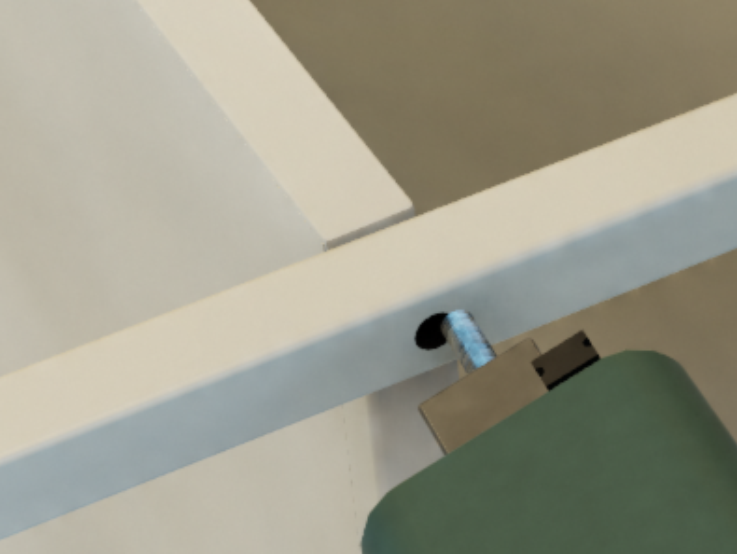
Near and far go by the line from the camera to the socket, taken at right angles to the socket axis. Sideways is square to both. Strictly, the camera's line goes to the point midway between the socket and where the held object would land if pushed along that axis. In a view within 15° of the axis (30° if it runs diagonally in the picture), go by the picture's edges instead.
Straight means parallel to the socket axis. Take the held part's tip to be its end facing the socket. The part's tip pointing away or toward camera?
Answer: away
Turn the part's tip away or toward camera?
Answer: toward
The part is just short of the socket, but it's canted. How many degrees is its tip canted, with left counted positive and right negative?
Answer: -5°
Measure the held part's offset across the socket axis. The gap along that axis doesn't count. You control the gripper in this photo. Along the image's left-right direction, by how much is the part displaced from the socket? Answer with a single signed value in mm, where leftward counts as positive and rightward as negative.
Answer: -3 mm
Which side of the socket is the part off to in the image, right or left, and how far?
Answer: Right, 3 mm
